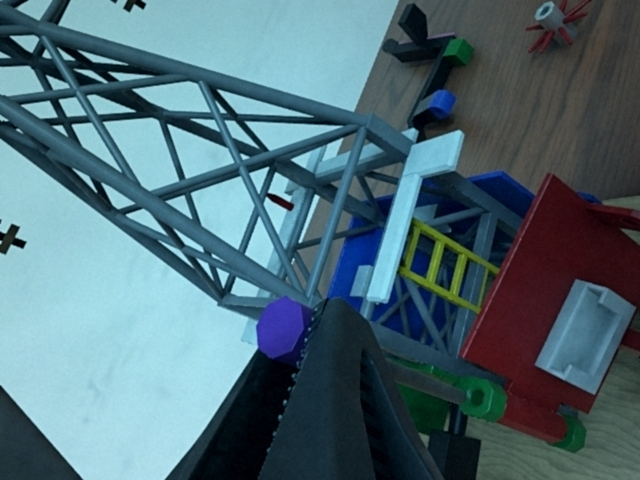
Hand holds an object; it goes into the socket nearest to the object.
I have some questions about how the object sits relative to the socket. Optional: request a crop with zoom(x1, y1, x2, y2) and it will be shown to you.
zoom(410, 360, 510, 460)
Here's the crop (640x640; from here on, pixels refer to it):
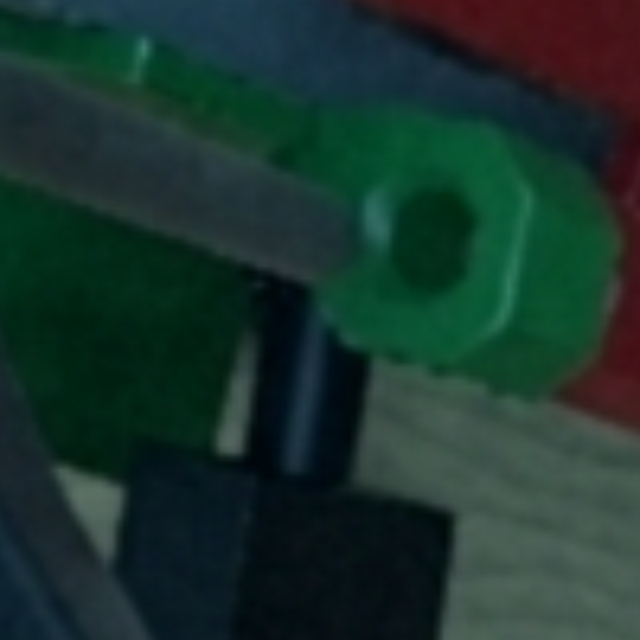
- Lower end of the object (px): (346, 248)
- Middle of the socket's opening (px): (417, 234)
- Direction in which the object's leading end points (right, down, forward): [0.58, 0.37, 0.72]
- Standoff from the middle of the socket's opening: 4 mm
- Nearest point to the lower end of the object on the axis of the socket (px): (379, 219)
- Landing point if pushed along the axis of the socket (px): (385, 263)
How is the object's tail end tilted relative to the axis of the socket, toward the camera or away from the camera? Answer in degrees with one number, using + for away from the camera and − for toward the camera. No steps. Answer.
-19
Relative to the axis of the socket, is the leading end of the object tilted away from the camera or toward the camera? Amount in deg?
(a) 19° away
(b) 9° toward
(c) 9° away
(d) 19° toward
a
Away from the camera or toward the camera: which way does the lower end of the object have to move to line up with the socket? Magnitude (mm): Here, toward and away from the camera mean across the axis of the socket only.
Toward, 2 mm
